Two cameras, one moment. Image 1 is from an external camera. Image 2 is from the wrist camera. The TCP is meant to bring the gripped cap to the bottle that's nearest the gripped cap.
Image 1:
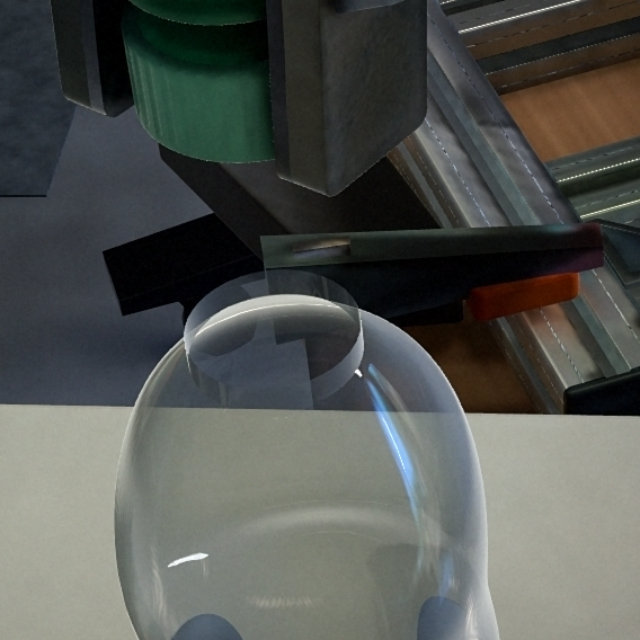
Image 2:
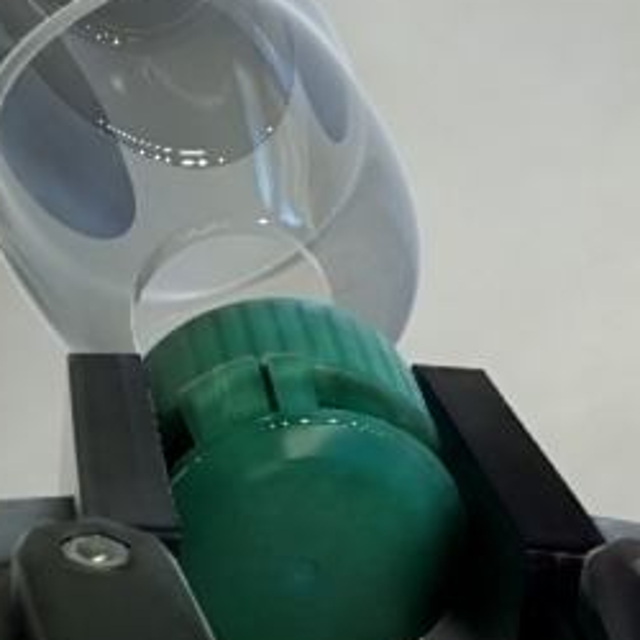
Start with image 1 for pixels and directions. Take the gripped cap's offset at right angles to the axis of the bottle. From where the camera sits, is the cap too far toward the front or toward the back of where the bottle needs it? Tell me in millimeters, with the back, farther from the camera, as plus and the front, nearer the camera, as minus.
+5.9 mm
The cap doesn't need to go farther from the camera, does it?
No, it doesn't.
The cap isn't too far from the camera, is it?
Yes, it is.
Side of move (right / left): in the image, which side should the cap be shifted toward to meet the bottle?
Left
